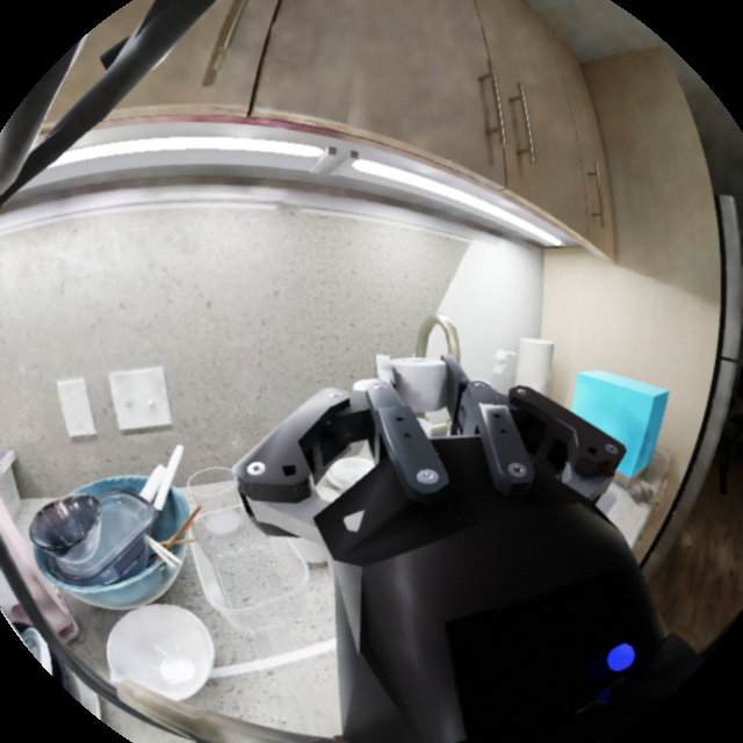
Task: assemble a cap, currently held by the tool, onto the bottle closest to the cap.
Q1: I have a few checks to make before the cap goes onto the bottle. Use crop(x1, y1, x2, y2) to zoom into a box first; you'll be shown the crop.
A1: crop(360, 370, 500, 510)
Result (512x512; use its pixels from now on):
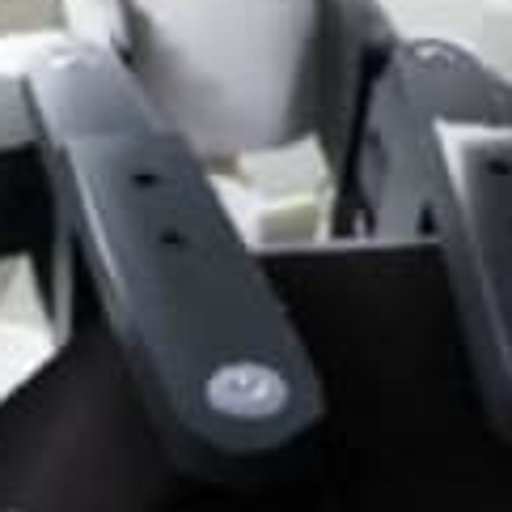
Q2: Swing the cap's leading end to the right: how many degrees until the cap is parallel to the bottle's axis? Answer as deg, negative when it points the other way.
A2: -1
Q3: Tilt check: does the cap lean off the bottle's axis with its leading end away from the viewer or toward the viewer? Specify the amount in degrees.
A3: 3° toward
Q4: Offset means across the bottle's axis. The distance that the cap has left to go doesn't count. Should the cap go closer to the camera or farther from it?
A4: Farther
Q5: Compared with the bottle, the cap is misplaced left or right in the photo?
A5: Right
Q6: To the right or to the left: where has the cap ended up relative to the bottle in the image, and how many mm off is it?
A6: To the right, 2.9 mm
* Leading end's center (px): (206, 123)
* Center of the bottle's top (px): (182, 201)
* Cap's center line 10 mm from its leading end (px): (209, 57)
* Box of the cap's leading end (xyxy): [96, 96, 315, 156]
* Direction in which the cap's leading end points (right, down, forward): [0.00, 0.99, 0.17]
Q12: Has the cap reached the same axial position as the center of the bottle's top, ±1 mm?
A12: No
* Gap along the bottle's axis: 17.2 mm
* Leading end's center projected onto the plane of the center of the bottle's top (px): (199, 230)
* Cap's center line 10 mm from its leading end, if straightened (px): (210, 58)
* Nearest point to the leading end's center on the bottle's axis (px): (188, 100)
